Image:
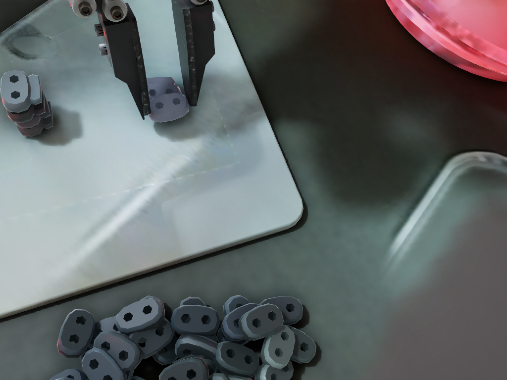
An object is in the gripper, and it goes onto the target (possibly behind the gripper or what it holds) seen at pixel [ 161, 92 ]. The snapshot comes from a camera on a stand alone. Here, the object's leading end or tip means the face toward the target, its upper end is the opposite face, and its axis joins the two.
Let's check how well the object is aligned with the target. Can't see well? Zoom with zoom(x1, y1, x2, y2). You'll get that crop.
zoom(110, 60, 230, 180)
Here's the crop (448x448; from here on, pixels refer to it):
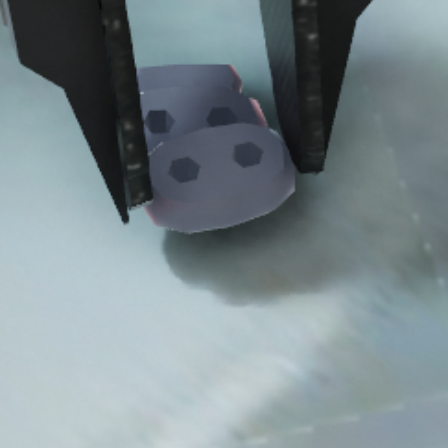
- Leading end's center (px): (216, 192)
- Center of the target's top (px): (190, 119)
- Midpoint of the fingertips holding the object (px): (218, 195)
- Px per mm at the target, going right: 7.0
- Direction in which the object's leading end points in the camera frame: [-0.11, 0.47, 0.87]
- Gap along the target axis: 3 mm
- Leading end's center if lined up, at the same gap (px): (190, 108)
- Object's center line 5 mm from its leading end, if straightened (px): (217, 173)
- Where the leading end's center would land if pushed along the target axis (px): (216, 203)

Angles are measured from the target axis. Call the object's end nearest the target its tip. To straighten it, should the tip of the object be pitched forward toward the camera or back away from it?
The tip should be pitched back away from the camera.

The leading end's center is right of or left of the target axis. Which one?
Right

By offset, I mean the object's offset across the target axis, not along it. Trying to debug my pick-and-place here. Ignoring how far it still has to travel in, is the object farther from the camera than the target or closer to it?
Closer

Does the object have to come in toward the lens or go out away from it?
out

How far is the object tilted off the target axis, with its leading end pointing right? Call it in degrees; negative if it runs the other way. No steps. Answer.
2.3
